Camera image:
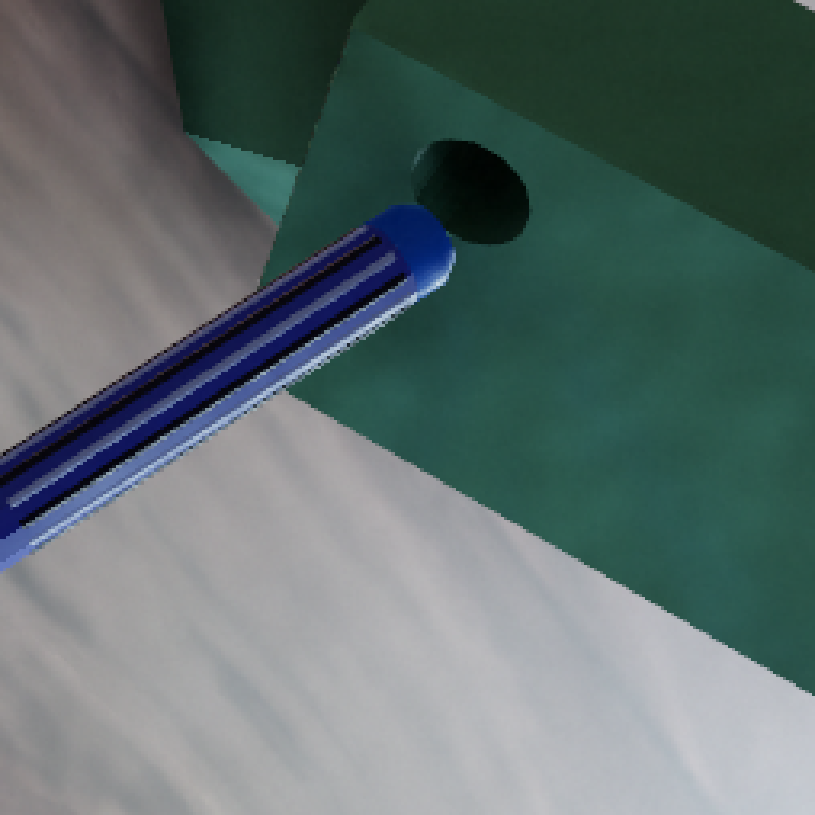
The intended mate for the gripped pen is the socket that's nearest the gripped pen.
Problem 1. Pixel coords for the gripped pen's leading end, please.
(433, 234)
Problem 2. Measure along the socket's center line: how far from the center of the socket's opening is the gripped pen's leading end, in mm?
3 mm
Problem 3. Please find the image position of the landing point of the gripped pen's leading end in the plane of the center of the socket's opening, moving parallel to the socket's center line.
(452, 207)
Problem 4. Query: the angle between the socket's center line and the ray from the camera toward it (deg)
45°
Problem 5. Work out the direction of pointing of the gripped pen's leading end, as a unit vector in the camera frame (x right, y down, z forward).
[0.83, -0.49, 0.26]
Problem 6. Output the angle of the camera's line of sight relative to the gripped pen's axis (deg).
70°
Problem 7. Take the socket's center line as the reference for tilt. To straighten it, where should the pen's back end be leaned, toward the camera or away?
It should be leaned toward the camera.
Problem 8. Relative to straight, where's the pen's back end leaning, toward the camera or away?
It's leaning away from the camera.
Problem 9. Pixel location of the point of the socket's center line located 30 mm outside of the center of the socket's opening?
(283, 463)
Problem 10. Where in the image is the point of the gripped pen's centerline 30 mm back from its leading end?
(89, 457)
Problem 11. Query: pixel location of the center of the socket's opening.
(469, 192)
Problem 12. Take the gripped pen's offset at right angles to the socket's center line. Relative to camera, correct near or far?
Near
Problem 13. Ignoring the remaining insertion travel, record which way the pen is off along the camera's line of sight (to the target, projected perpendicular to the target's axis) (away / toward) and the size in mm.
Away, 2 mm
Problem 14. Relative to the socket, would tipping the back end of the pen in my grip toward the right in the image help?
Yes
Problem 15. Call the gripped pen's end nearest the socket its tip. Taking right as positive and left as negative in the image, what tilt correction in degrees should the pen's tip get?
-21°
